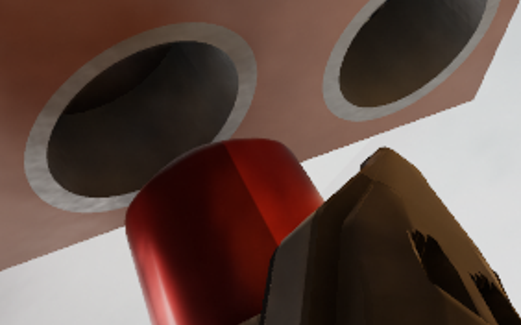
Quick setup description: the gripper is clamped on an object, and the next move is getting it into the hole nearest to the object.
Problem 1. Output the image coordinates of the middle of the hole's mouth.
[147, 123]
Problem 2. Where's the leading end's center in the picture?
[198, 167]
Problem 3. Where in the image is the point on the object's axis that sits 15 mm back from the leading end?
[244, 267]
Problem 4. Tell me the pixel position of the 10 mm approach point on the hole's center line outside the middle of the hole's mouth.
[182, 177]
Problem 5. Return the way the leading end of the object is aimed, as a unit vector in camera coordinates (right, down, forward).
[-0.39, -0.76, 0.52]
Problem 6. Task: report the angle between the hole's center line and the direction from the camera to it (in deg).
55°
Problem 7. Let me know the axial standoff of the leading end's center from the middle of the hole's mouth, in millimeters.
8 mm
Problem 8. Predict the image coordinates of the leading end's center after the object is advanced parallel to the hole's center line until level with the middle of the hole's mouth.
[171, 126]
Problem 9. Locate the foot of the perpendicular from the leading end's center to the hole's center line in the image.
[173, 164]
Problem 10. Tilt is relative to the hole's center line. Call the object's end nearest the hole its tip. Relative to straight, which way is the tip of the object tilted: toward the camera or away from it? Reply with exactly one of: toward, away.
toward
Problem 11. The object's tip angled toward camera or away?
toward
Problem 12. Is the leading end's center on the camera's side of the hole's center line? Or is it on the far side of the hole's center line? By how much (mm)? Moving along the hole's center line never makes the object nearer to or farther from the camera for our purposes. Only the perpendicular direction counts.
Far side, 4 mm
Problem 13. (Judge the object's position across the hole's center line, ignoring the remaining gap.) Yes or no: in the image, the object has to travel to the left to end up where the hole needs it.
Yes
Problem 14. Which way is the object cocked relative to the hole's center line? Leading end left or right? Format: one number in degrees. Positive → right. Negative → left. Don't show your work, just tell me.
8
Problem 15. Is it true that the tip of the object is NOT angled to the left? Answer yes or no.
yes
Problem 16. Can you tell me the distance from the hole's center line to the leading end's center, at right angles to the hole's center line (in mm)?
5 mm
